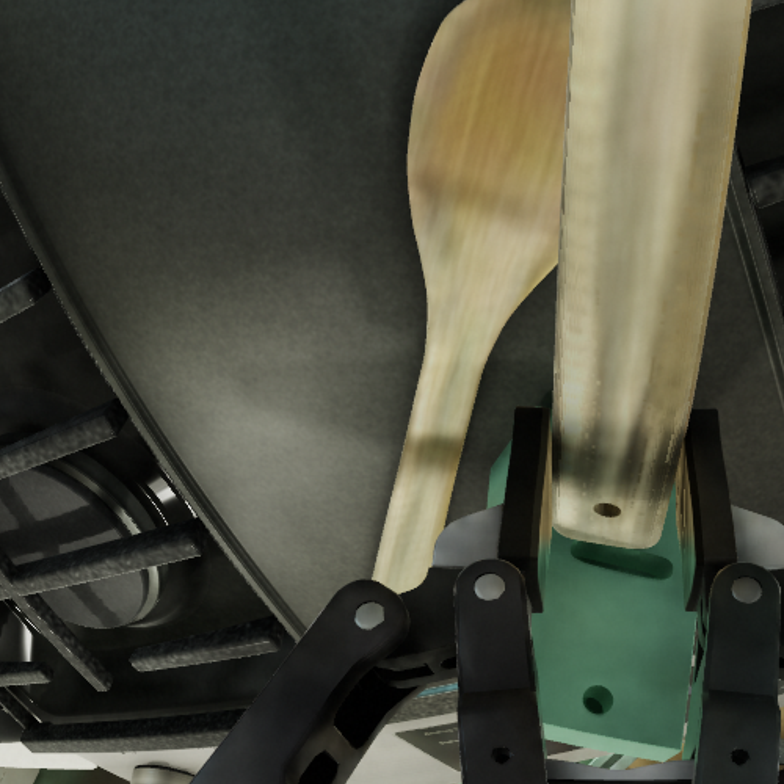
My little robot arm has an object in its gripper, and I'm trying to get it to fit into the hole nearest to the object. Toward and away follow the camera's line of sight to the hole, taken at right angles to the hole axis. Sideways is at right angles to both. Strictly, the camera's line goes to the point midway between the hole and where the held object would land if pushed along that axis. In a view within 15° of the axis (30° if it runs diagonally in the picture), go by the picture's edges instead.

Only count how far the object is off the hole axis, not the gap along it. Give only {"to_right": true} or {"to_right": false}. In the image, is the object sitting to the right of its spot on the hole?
{"to_right": false}

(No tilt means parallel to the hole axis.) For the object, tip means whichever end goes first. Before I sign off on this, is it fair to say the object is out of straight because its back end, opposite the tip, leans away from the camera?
No

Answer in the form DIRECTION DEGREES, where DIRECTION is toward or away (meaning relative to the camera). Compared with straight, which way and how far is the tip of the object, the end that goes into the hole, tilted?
away 8

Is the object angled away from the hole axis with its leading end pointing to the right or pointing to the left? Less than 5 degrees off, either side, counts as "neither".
Right

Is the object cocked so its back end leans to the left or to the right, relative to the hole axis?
Left

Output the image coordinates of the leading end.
[605, 534]

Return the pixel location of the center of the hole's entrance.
[622, 559]

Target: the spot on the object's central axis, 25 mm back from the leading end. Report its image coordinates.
[609, 487]

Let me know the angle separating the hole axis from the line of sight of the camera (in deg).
29

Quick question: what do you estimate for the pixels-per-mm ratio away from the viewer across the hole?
3.3

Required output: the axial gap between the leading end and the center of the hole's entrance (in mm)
12.2

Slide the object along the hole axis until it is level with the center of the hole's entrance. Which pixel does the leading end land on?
[594, 555]

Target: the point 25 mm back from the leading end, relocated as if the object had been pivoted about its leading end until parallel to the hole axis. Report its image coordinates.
[630, 483]
